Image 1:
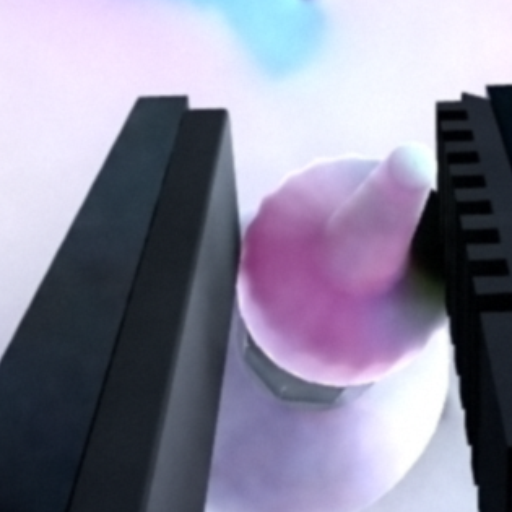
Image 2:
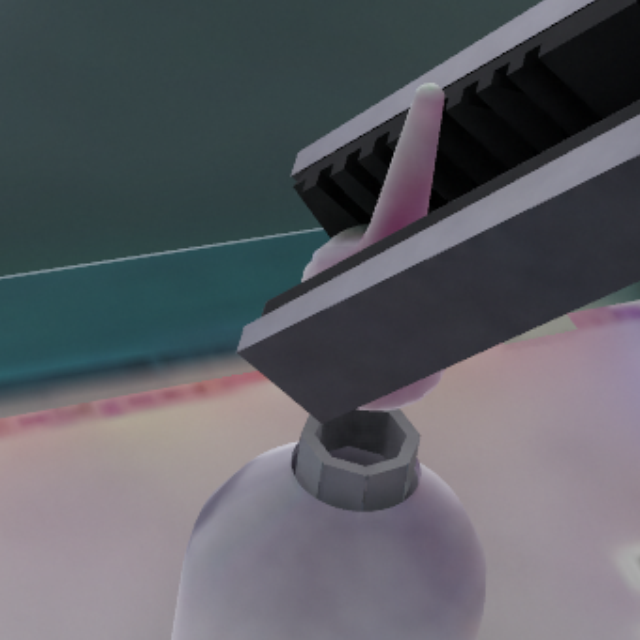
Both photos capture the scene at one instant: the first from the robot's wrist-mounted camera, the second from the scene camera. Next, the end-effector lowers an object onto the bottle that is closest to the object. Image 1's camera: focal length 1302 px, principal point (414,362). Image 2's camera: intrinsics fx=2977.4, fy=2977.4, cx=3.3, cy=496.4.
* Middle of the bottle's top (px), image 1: (316,323)
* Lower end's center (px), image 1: (338,285)
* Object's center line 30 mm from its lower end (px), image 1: (391,185)
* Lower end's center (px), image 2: (365,357)
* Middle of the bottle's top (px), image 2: (360,434)
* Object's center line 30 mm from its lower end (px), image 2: (419,132)
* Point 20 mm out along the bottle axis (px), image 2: (384,290)
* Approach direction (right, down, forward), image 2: [-0.04, 0.72, 0.69]
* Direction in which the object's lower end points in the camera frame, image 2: [-0.09, 0.70, 0.71]
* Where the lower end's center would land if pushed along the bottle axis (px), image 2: (354,428)
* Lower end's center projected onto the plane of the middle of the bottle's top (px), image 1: (324,314)
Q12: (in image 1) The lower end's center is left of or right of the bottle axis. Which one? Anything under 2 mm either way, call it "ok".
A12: ok
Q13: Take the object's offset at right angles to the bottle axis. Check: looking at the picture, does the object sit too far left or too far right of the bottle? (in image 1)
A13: Too far right
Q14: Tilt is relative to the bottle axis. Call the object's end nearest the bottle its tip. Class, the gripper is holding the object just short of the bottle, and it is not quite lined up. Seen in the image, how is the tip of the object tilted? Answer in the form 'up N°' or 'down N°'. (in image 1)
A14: up 3°
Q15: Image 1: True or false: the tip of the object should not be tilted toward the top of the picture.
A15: True
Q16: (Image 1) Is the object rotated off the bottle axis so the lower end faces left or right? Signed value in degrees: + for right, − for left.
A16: 1
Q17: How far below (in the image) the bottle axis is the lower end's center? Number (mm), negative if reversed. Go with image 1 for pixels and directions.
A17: -1
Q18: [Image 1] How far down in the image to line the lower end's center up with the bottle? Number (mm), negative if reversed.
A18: 1
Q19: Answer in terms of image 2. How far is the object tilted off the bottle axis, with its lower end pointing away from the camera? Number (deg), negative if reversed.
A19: 1
